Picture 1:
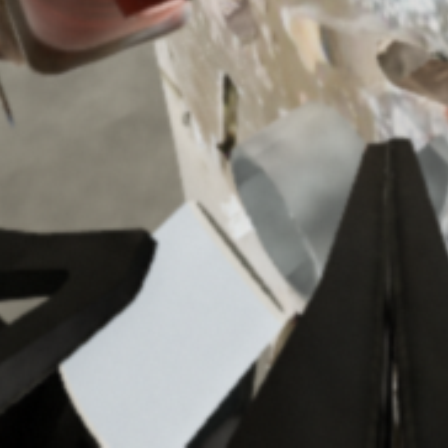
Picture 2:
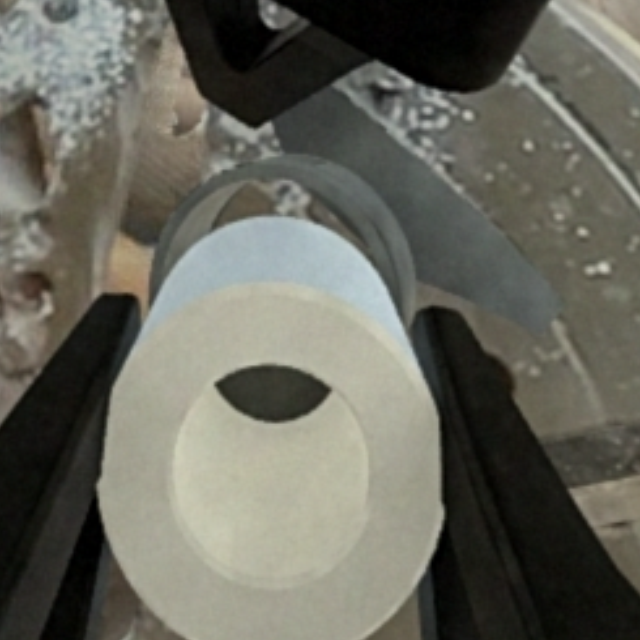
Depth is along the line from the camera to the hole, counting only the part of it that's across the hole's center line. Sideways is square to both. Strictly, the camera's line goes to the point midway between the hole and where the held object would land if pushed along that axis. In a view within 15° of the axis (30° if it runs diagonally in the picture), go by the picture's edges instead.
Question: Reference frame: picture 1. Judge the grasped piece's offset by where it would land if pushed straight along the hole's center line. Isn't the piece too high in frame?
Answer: No

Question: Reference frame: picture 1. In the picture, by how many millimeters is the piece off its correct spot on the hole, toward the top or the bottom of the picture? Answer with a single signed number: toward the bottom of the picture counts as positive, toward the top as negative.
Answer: +1 mm

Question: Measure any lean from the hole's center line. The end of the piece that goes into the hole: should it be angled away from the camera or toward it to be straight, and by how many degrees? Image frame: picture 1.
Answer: Away from the camera, 11°

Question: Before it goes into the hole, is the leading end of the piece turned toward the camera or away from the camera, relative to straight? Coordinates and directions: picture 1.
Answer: toward

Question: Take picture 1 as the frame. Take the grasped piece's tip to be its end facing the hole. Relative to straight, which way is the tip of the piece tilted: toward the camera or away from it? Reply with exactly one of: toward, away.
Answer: toward

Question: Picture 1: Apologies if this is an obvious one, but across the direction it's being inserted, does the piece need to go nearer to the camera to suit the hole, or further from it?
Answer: nearer

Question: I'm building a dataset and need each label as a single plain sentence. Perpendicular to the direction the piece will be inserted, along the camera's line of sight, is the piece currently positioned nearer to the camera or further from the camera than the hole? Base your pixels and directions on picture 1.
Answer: It is positioned further from the camera.

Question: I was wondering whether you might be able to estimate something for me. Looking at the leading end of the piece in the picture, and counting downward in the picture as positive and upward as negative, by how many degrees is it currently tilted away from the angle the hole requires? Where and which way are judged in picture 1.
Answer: -10°

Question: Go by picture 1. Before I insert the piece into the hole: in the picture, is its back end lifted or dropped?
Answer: Dropped
